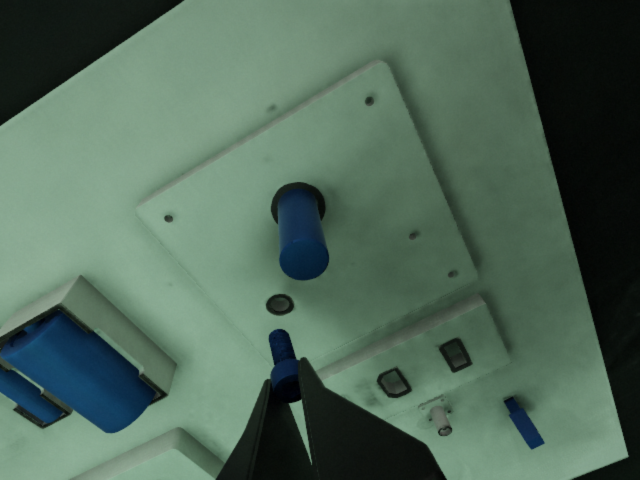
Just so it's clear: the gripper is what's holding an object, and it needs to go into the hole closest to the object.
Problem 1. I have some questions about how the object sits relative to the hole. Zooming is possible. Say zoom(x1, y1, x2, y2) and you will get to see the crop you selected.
zoom(190, 250, 390, 450)
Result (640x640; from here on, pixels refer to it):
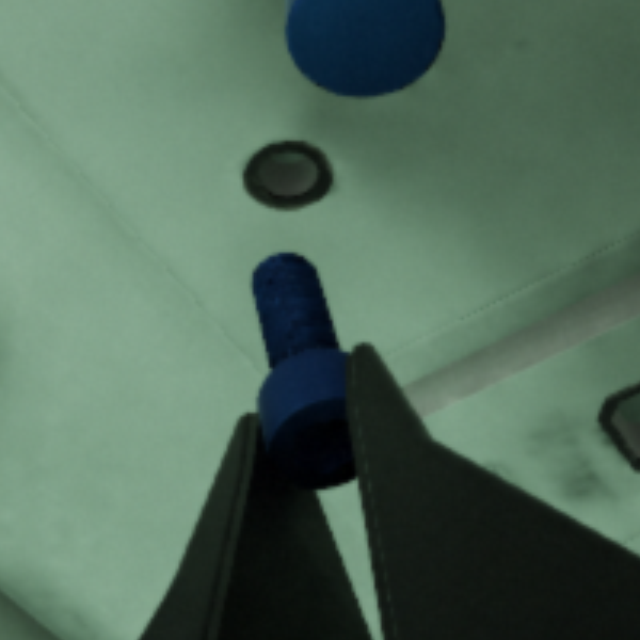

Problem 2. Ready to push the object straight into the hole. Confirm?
Not yet. Swing the object's rear end 8° to the left and 4° further from the camera, pivoting on its leading end. Move the object 0.09 cm to the right and 0.70 cm further from the camera. Then slide it straight in.

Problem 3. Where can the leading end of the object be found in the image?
(284, 278)

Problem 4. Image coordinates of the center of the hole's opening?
(288, 176)

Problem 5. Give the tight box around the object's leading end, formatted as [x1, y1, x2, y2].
[251, 251, 317, 305]

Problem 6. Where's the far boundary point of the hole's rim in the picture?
(289, 199)

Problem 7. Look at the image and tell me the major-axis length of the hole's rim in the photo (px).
60

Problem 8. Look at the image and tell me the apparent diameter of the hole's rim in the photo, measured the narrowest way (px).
47

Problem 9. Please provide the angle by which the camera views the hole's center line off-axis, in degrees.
38

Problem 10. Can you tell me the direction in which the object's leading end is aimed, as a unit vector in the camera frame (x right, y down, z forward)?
[-0.25, -0.41, 0.88]

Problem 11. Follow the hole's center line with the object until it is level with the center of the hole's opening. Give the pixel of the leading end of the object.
(281, 136)

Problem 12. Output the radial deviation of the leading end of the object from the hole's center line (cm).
0.71
